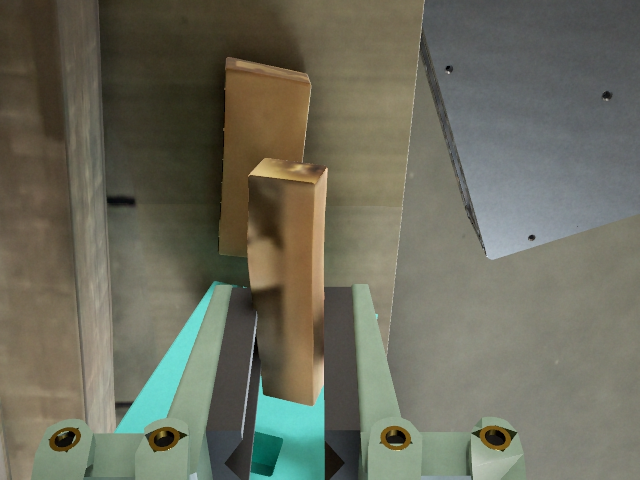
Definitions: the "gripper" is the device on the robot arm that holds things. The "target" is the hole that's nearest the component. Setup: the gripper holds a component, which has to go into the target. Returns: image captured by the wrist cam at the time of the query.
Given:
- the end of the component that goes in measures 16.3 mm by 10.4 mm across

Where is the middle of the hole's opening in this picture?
(244, 448)

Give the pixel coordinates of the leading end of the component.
(294, 390)

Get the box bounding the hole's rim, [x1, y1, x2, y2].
[200, 422, 285, 477]

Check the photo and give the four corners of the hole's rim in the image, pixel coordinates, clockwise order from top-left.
(218, 422), (285, 437), (271, 477), (200, 460)

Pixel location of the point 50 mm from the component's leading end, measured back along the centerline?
(288, 246)

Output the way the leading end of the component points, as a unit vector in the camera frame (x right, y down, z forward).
[0.01, 0.84, 0.54]

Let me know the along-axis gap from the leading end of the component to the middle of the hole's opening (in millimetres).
25.0 mm

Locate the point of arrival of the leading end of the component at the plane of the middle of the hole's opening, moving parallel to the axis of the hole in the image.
(287, 450)

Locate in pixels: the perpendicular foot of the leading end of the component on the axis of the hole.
(247, 387)

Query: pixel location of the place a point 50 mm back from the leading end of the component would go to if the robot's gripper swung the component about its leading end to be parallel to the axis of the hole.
(308, 242)

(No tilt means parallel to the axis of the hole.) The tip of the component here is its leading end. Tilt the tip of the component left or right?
Left

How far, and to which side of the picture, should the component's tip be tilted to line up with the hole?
6° to the left

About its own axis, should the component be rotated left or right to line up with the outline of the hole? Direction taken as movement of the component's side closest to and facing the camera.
right

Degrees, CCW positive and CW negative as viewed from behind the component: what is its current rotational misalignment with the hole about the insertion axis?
-8°

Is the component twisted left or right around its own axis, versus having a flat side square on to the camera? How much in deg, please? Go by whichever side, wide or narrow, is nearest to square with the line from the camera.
left, 23 degrees

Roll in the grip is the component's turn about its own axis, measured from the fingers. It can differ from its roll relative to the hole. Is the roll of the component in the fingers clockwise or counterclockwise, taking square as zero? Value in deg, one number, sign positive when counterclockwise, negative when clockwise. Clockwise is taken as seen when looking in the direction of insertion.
-20

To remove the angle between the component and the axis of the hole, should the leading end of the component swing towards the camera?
yes

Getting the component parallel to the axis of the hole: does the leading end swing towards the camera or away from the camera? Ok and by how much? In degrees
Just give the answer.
towards, 3 degrees

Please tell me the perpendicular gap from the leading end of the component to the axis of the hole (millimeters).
13.5 mm
